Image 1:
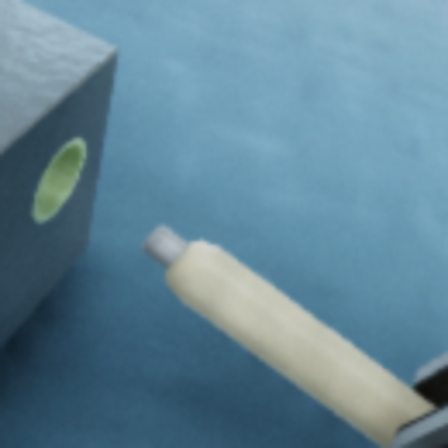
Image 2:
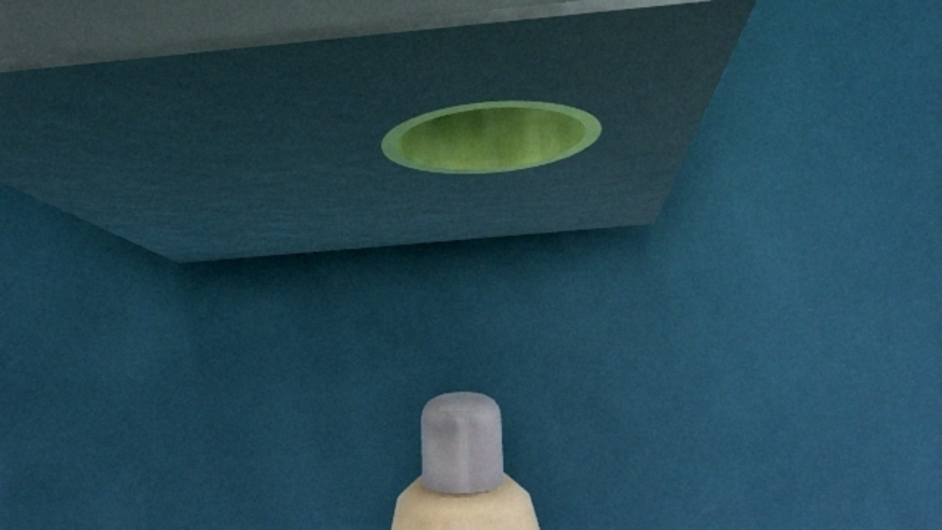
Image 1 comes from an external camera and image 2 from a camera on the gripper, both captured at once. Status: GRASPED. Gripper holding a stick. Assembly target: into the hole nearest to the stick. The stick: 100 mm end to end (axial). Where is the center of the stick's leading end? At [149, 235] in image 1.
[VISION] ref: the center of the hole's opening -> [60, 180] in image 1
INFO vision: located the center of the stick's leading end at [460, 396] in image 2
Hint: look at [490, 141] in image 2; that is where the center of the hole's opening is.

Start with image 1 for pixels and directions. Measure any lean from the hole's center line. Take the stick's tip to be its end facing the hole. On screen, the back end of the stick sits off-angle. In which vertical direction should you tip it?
Up

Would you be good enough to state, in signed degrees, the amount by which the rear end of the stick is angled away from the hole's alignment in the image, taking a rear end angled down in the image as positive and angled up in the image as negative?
+12°

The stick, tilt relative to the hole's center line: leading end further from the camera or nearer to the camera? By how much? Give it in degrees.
8° nearer

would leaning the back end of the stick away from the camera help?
no

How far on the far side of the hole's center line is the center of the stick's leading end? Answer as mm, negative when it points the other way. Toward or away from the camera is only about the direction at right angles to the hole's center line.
-2.9

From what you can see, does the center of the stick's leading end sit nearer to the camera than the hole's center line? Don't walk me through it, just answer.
Yes

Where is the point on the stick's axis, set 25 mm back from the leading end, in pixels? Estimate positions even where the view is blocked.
[255, 313]

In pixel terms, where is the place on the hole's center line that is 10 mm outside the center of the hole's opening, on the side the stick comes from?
[108, 202]

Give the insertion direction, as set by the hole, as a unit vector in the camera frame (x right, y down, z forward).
[-0.90, -0.43, -0.09]

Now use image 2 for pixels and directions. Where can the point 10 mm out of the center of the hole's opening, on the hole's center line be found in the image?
[499, 261]

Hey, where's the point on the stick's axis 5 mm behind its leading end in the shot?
[462, 459]

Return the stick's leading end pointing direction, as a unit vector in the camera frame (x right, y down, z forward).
[-0.03, -1.00, -0.06]

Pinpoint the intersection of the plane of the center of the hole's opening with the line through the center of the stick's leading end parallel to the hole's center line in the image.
[444, 144]

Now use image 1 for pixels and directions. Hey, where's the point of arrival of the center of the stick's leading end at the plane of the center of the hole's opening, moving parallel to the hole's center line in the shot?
[49, 189]

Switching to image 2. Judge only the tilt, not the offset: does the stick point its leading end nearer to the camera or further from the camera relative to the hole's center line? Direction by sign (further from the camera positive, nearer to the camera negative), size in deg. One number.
-14

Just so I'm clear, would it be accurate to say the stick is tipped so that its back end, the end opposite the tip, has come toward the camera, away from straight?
No
